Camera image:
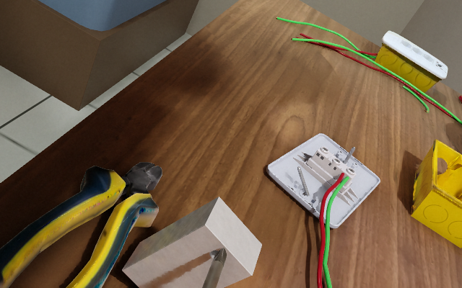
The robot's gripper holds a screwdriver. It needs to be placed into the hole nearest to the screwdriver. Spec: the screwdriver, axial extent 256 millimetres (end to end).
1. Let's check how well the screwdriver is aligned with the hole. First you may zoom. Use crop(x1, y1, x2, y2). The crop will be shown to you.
crop(180, 188, 280, 288)
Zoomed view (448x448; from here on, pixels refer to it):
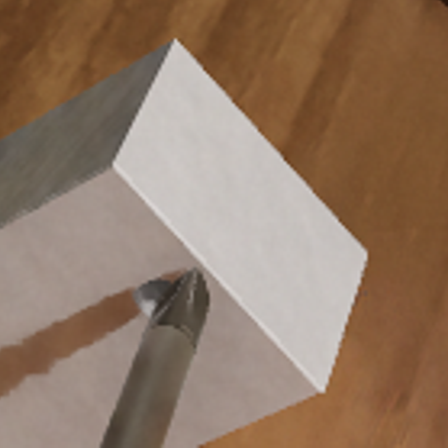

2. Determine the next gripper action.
Swing the screwdriver's back end 10° further from the camera, pivoting on its leading end. Move the screwdriver 2.2 mm to the left and 7.9 mm further from the camera. Then guide it straight in.

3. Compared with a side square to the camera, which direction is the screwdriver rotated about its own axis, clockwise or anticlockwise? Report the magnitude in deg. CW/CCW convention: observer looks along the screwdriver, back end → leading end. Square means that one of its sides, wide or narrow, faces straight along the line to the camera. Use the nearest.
32° clockwise
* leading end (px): [196, 270]
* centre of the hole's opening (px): [161, 301]
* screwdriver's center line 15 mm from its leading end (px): [167, 348]
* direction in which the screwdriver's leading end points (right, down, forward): [0.19, -0.35, 0.92]
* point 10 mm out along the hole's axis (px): [135, 362]
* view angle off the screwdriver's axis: 35°
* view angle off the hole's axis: 46°
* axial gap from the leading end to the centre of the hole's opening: 1.0 mm
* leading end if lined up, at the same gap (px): [159, 307]
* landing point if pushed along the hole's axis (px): [198, 263]
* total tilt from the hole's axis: 10°
